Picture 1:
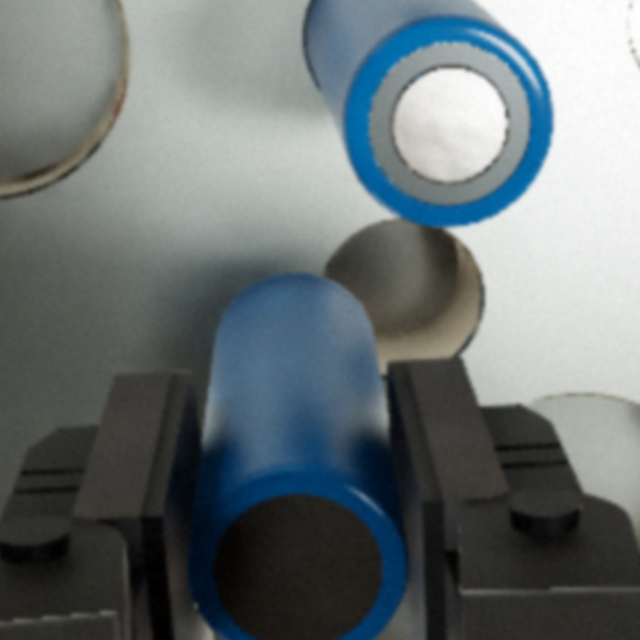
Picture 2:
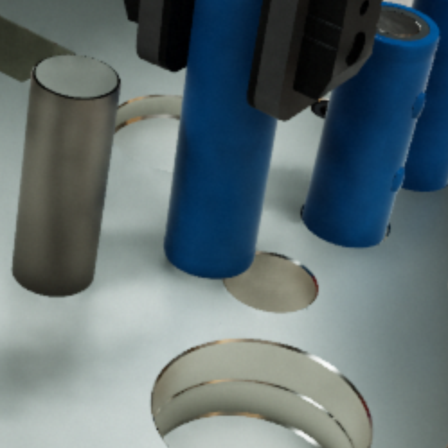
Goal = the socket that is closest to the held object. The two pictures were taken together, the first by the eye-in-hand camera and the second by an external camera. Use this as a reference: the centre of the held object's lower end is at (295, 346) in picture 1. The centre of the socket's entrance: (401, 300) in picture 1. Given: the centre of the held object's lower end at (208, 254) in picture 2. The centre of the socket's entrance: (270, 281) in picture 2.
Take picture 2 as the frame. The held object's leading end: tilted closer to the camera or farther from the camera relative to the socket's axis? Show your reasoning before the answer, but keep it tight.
Leading end at (208, 254)
50 mm back along its center line: (242, 27)
If it were straight, that would be at (252, 34)
The difference has a component of 5.9 px farther from the camera
At about 2.63 px/mm, that's 5.9 / 2.63 = 2.2 mm
Its rear end leans asin(2.2 / 50) = 3° that way, so its leading end points closer to the camera
=> Closer
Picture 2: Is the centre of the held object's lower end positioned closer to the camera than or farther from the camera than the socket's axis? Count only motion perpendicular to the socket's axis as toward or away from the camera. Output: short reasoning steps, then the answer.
Picture 2: leading end at (208, 254), socket at (270, 281)
Picture 1: leading end at (295, 346), socket at (401, 300)
Let g be the gap along the axis, d the offset away from picture 2's camera, and s the offset to the right in picture 2
s ≈ -13.0 mm
In picture 2 it looks 2.5 mm out along the axis: 0.8 g + 0.6 d + 0.02 s = 2.5
In picture 1 it looks 0.3 mm out along the axis: 0.3 g - 0.94 d - 0.12 s = 0.3
Solving: g = 2.0 mm, d = 2.0 mm
=> Farther
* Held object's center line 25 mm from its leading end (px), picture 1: (296, 418)
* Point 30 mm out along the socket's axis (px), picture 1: (436, 385)
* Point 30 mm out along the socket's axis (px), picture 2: (299, 156)
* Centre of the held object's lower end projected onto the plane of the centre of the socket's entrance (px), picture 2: (207, 262)
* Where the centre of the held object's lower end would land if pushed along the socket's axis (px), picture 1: (294, 341)
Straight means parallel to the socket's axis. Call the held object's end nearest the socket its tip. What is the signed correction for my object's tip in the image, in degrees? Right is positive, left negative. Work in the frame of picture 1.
-3°
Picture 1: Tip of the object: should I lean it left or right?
Left.
